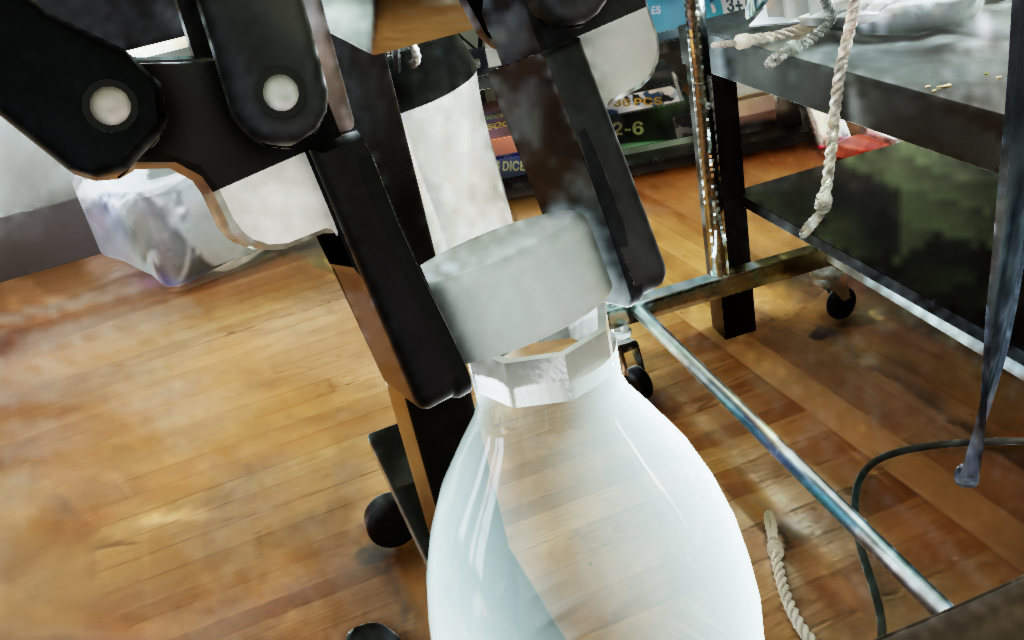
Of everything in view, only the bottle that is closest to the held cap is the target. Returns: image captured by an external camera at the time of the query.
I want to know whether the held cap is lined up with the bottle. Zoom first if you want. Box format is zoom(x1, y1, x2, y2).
zoom(380, 150, 720, 490)
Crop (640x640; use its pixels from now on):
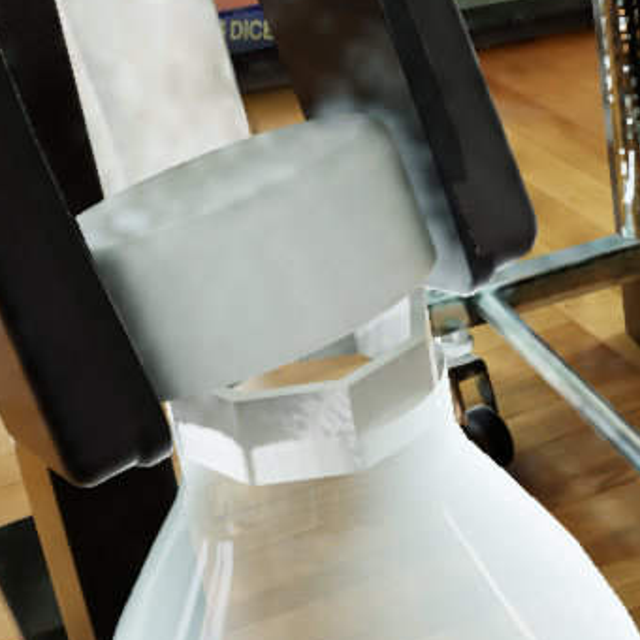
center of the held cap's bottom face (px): x=260, y=321
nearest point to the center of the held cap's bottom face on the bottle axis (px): x=276, y=239
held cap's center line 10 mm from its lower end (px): x=212, y=205
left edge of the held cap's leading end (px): x=85, y=390
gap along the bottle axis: 8.8 mm
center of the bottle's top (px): x=295, y=330
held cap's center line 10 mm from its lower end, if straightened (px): x=235, y=205
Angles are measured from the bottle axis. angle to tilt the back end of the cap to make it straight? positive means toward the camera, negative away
+11°
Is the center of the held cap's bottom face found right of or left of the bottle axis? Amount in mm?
left, 2.7 mm
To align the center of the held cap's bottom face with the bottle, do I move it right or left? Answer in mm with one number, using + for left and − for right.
-2.7
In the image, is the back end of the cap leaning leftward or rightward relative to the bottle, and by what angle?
Leftward, 10°
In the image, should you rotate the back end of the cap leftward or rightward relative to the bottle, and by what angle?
Rightward, 10°
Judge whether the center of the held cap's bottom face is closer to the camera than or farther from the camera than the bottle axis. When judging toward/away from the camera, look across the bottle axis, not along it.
closer
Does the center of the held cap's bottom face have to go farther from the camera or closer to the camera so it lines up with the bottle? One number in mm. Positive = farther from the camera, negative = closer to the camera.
+15.3
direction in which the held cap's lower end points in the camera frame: [0.37, 0.90, 0.24]
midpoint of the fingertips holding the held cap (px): x=271, y=353
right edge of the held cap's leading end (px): x=437, y=252
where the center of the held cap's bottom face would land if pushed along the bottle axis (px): x=280, y=418
